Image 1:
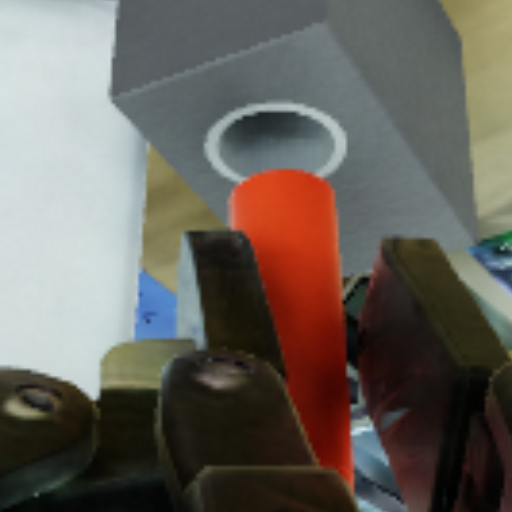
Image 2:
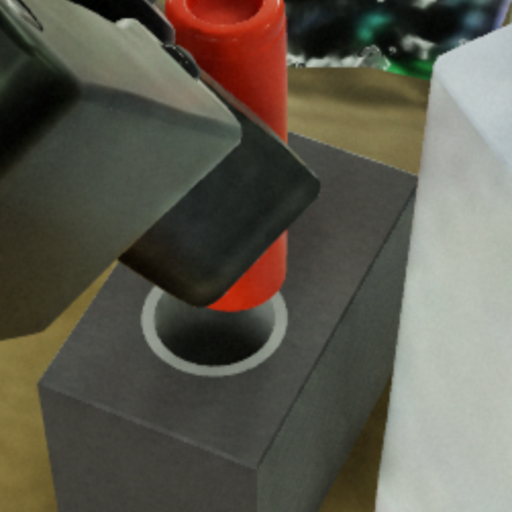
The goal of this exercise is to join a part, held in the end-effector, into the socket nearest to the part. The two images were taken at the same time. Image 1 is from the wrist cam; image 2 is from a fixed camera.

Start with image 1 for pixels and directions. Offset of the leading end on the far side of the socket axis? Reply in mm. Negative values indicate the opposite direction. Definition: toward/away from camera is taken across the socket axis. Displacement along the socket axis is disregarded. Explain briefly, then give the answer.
Image 1: leading end at (281,198), socket at (275,147)
Image 2: leading end at (231,271), socket at (214,317)
Let g be the gap along the axis, d the offset away from image 1's camera, and s the offset to the right in image 1
s ≈ 0.9 mm
In image 1 it looks 7.0 mm out along the axis: 0.79 g + 0.61 d = 7.0
In image 2 it looks 2.4 mm across the axis (right is positive): 0.8 d - 0.59 s = 2.4
Solving: g = 6.0 mm, d = 3.7 mm
So: 3.7

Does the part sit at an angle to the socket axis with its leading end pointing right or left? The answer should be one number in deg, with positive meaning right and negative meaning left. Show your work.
Leading end at (281,198)
20 mm back along its center line: (288,324)
If it were straight, that would be at (281,322)
The difference has a component of 7.2 px right
At about 7.72 px/mm, that's 7.2 / 7.72 = 0.9 mm
Its rear end leans asin(0.9 / 20) = 3° that way, so its leading end points left
So: -3

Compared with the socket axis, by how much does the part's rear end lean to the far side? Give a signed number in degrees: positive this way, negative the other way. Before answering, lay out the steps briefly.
Leading end at (281,198)
20 mm back along its center line: (288,324)
If it were straight, that would be at (281,322)
The difference has a component of 2.0 px to the far side
At about 3.85 px/mm, that's 2.0 / 3.85 = 0.5 mm
Its rear end leans asin(0.5 / 20) = 1° that way, so its leading end points to the near side
So: 1
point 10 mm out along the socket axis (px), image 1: (275,206)
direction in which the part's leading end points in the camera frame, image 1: [0.04, -0.86, 0.51]
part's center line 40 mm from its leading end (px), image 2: (225,33)
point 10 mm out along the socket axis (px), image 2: (213,269)
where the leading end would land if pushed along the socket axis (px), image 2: (231,300)
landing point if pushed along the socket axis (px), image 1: (281,163)

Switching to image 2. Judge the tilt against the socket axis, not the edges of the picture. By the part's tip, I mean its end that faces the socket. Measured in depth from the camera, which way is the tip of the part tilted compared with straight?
Toward the camera

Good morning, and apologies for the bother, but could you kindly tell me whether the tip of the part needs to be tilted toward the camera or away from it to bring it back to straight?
Away

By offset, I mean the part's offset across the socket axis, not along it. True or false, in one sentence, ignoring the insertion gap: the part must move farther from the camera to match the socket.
False, it must not move farther from the camera.

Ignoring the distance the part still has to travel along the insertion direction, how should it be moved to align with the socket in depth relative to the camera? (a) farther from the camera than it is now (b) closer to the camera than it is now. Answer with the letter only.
b
